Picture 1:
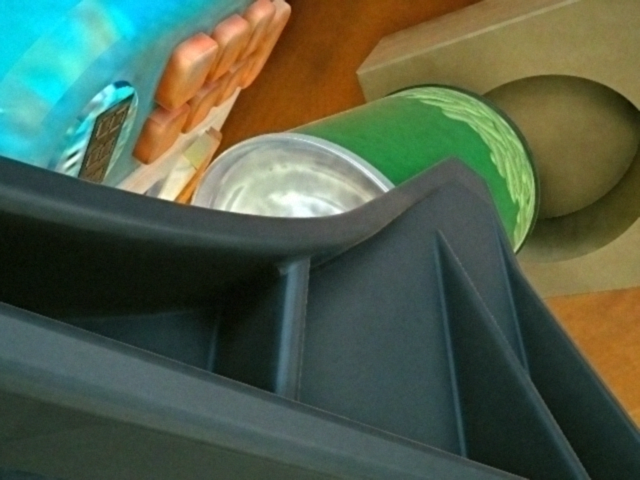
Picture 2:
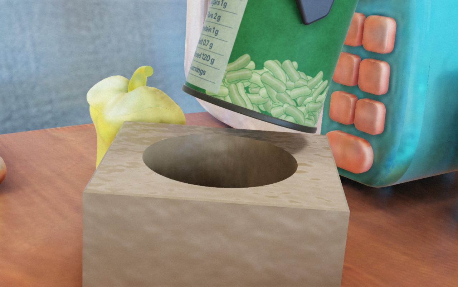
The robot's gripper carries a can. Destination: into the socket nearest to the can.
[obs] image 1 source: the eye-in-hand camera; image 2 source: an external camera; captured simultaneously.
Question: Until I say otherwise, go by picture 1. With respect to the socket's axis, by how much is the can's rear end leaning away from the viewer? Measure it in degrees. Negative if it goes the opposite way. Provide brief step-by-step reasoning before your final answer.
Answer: Leading end at [432, 188]
10 mm back along its center line: [420, 197]
If it were straight, that would be at [428, 203]
The difference has a component of 4.5 px toward the viewer
At about 2.73 px/mm, that's 4.5 / 2.73 = 1.6 mm
Its rear end leans asin(1.6 / 10) = 9° that way, so its leading end points away from the viewer
Answer: -9
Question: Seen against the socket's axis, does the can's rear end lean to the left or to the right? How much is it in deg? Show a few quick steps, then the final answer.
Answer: Leading end at [432, 188]
10 mm back along its center line: [420, 197]
If it were straight, that would be at [428, 203]
The difference has a component of 8.4 px to the left
At about 3.16 px/mm, that's 8.4 / 3.16 = 2.7 mm
Its rear end leans asin(2.7 / 10) = 16° that way, so its leading end points to the right
Answer: Left, 16°
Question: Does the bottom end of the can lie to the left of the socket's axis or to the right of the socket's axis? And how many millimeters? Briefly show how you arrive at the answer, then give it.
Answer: Leading end at [432, 188], socket at [538, 178]
Gap along the axis ≈ 14.1 mm
Pushed straight in, it lands at [437, 170]
Its miss has a component of 101.7 px to the left
Scale that way ≈ 3.01 px/mm
Offset = 101.7 / 3.01 = 33.8 mm
Answer: Left, 33.8 mm
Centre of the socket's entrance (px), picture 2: [220, 158]
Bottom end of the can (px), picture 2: [248, 111]
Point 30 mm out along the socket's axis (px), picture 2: [224, 94]
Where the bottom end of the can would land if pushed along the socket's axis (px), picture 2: [246, 138]
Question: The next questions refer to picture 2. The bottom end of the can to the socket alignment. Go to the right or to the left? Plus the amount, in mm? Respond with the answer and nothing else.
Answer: Left, 11.6 mm
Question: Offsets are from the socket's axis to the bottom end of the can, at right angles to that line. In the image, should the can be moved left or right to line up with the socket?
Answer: Left
